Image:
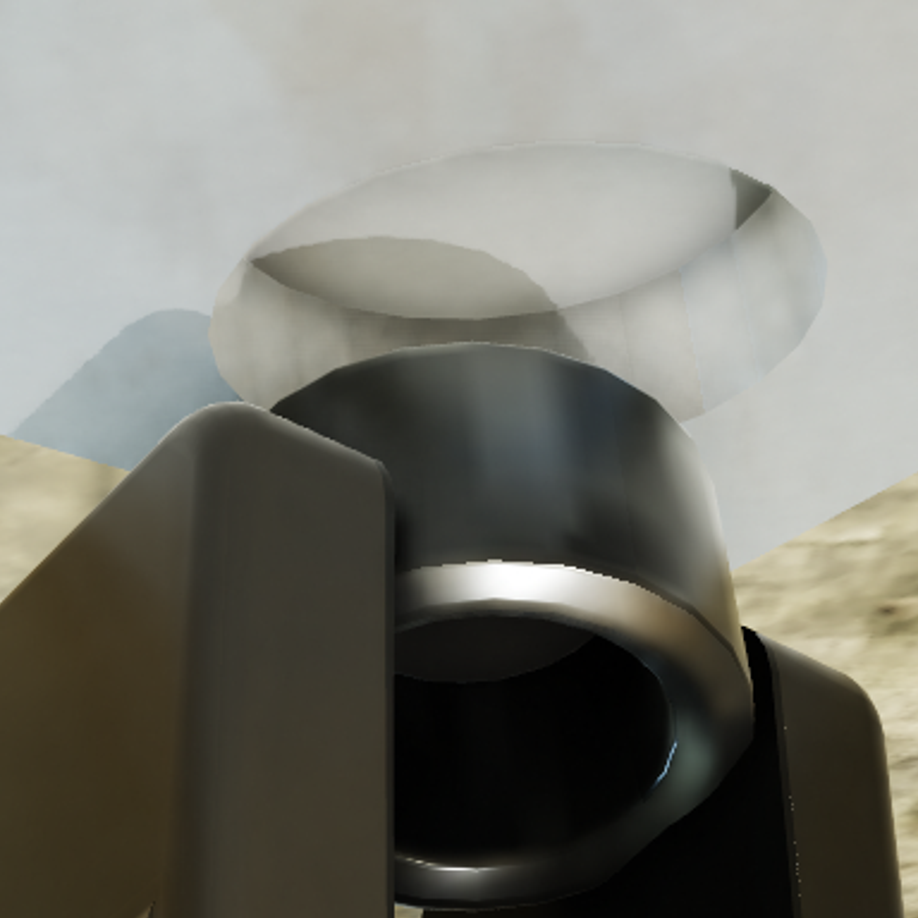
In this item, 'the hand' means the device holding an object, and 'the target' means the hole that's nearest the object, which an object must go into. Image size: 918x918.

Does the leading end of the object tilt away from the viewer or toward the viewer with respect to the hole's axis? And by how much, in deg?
away, 18°

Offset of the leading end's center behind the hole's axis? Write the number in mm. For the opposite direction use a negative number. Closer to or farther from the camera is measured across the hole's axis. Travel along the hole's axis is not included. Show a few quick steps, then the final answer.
Leading end at (462, 522), hole at (522, 318)
Gap along the axis ≈ 5.5 mm
Pushed straight in, it lands at (447, 401)
Its miss has a component of 72.3 px away from the viewer
Scale that way ≈ 12.5 px/mm
Offset = 72.3 / 12.5 = 5.8 mm
=> 5.8

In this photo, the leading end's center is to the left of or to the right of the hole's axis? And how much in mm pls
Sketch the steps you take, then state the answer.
Leading end at (462, 522), hole at (522, 318)
Gap along the axis ≈ 5.5 mm
Pushed straight in, it lands at (447, 401)
Its miss has a component of 85.7 px to the left
Scale that way ≈ 25.49 px/mm
Offset = 85.7 / 25.49 = 3.4 mm
=> left, 3.4 mm

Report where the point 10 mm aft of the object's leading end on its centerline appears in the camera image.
(482, 719)

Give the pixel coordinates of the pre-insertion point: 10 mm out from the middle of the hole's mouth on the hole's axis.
(556, 552)

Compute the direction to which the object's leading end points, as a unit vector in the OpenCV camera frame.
[-0.10, -0.68, 0.73]

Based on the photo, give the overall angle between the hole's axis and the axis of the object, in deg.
18°
